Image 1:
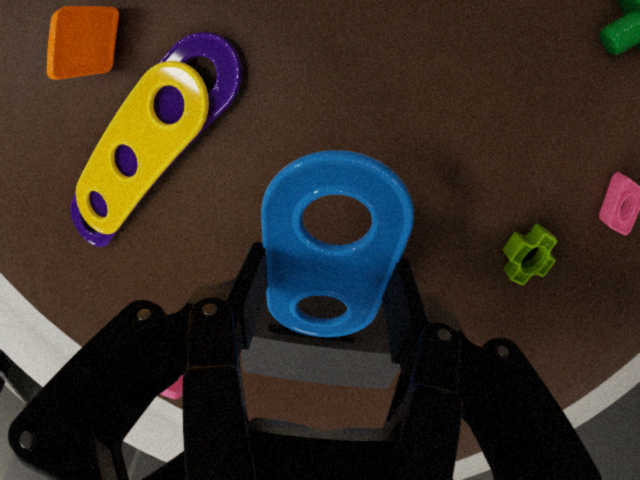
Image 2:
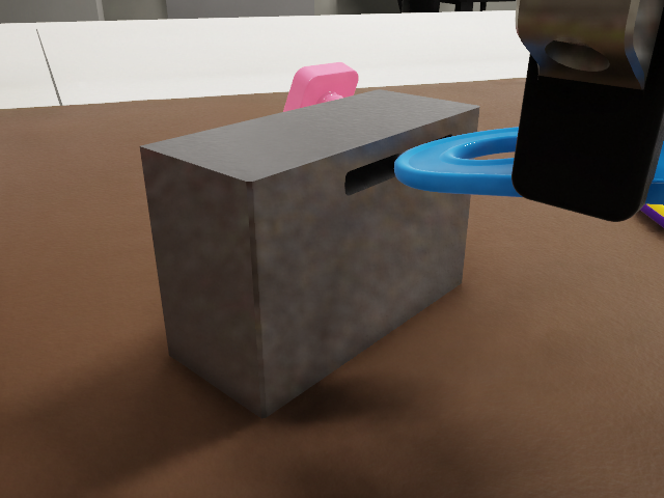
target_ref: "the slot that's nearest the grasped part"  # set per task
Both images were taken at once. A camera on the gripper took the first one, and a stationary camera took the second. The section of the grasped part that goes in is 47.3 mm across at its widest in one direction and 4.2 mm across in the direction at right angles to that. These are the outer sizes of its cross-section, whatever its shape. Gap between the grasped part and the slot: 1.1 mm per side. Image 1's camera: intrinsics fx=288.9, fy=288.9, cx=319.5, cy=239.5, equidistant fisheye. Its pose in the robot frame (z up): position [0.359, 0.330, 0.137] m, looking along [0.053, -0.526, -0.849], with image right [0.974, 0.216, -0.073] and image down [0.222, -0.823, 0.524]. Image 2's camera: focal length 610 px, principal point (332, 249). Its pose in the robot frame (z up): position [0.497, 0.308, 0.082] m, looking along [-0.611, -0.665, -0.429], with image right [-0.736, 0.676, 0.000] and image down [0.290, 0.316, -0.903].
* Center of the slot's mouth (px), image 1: (311, 333)
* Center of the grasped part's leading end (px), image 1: (317, 334)
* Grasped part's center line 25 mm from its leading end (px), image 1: (321, 309)
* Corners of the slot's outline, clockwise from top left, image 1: (269, 322), (355, 334), (355, 343), (266, 331)
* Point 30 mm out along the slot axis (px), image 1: (317, 295)
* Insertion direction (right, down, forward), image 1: [-0.12, 0.84, 0.53]
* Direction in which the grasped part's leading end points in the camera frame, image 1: [-0.09, 0.73, 0.68]
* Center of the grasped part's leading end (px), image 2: (412, 154)
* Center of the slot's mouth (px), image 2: (404, 162)
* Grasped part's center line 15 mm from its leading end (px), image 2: (463, 155)
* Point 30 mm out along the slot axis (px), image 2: (505, 187)
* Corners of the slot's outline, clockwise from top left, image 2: (344, 172), (453, 133), (452, 153), (344, 197)
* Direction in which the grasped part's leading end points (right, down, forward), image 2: [-0.74, -0.11, 0.66]
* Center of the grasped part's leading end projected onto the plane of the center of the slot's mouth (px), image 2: (397, 151)
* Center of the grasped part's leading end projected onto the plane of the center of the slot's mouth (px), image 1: (316, 339)
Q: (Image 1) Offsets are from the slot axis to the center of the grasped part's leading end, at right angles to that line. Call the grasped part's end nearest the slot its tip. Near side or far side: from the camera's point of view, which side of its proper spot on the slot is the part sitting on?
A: Near side
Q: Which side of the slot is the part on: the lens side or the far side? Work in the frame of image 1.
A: the lens side
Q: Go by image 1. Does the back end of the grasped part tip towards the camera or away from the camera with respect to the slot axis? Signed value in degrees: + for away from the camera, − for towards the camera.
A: -11
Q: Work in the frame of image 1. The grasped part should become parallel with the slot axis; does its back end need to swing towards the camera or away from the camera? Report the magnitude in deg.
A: 11° away
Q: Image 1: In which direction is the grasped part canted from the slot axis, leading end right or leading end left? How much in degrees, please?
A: 0°
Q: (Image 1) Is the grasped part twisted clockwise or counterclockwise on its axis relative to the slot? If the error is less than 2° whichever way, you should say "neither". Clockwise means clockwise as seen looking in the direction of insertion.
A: neither
